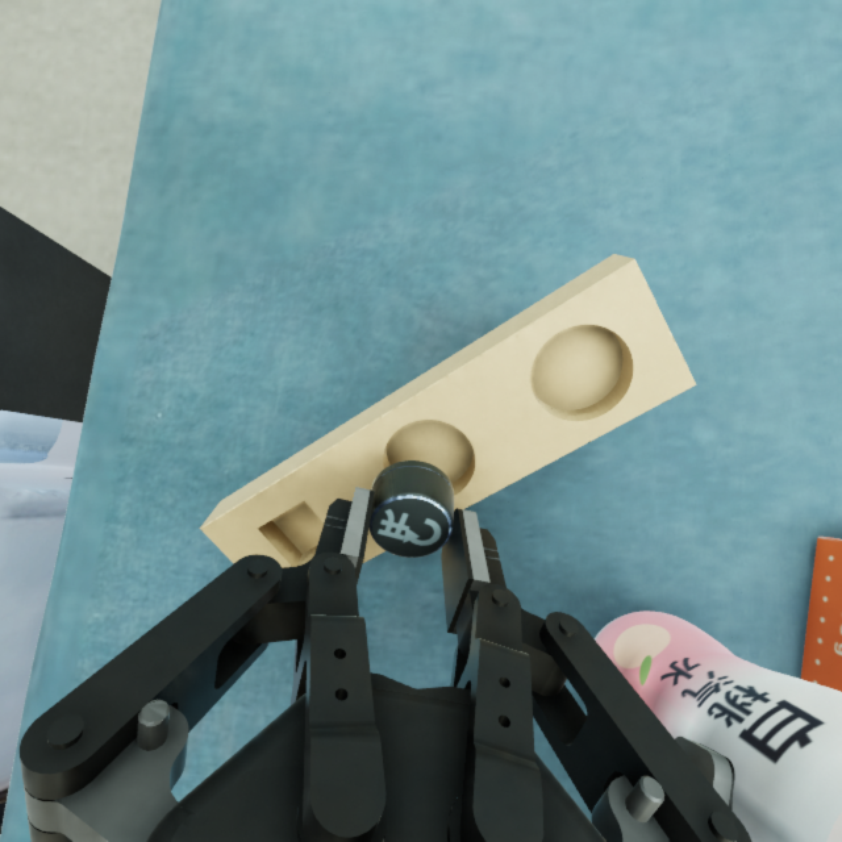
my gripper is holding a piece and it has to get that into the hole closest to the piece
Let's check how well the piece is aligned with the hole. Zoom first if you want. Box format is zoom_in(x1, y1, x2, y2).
zoom_in(320, 380, 500, 560)
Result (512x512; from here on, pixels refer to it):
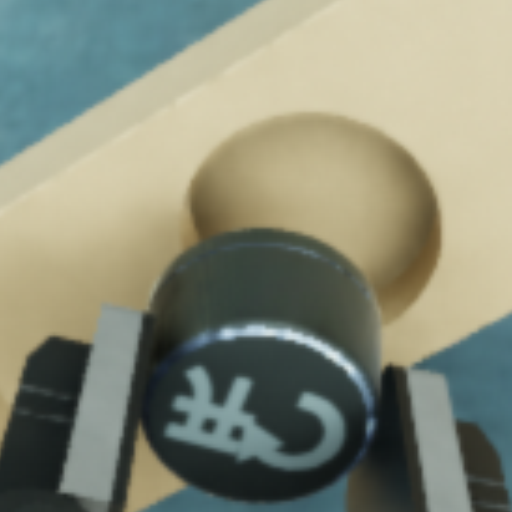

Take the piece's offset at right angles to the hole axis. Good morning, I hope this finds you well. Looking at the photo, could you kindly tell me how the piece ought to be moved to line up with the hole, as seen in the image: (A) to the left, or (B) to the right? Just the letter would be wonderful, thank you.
B

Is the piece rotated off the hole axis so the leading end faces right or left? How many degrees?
left, 2.1°

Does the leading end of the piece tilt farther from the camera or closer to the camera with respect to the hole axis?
closer

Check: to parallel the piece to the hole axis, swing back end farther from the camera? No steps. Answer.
no

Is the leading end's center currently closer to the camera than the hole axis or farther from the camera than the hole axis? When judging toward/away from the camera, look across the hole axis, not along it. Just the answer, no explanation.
farther

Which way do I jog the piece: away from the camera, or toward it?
toward

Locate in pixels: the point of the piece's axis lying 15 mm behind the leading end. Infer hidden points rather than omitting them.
x=260, y=399

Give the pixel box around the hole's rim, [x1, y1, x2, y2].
[180, 112, 442, 345]

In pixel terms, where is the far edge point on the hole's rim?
x=300, y=345

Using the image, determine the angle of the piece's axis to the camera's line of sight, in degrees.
38.4°

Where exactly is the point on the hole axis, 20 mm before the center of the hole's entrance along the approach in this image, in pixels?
x=306, y=306

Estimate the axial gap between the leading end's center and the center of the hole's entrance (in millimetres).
14 mm

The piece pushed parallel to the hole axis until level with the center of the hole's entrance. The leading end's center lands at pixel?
x=269, y=269

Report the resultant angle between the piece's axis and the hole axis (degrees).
7.6°
